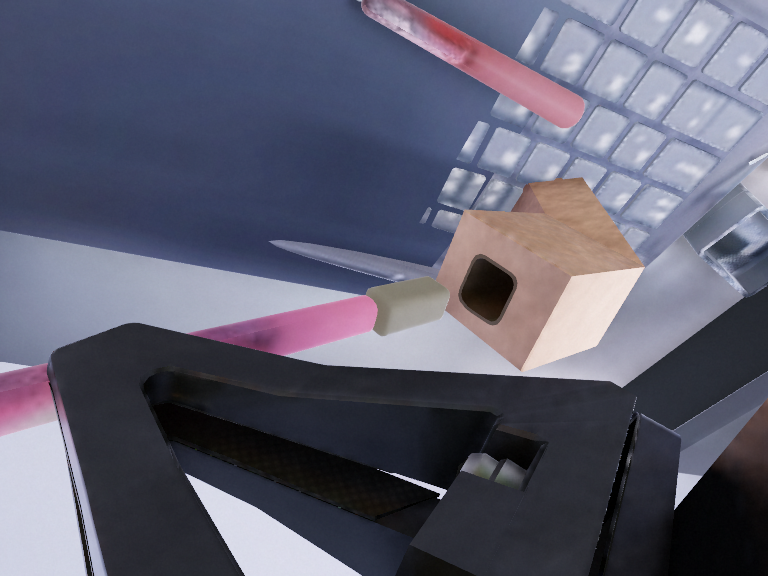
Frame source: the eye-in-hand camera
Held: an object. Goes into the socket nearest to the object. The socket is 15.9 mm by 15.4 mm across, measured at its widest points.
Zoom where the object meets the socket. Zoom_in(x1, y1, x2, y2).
zoom_in(280, 140, 540, 400)
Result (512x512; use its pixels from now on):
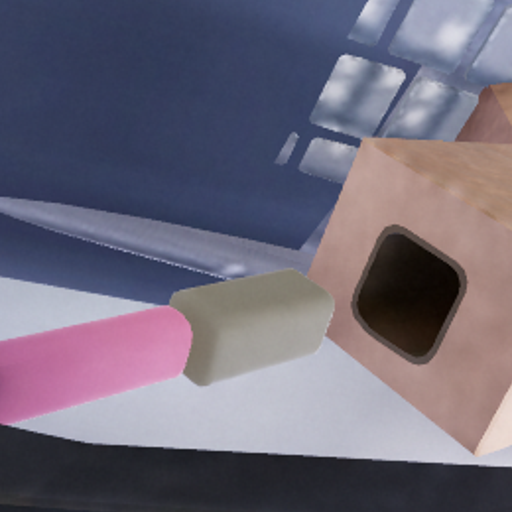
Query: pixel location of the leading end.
(304, 310)
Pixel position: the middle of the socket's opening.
(405, 295)
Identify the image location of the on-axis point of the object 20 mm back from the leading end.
(201, 337)
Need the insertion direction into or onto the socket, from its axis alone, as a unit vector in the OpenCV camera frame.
[0.73, -0.08, 0.68]
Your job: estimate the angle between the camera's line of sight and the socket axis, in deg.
36
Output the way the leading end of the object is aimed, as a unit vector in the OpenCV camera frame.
[0.72, -0.16, 0.68]
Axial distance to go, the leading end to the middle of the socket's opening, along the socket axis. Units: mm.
19.4 mm
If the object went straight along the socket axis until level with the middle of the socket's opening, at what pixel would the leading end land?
(388, 299)
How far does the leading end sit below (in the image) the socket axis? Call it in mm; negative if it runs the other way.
+0.1
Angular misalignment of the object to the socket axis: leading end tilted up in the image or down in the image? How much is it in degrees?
5 deg up
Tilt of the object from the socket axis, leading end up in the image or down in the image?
Up
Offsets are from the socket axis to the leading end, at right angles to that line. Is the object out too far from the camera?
Yes
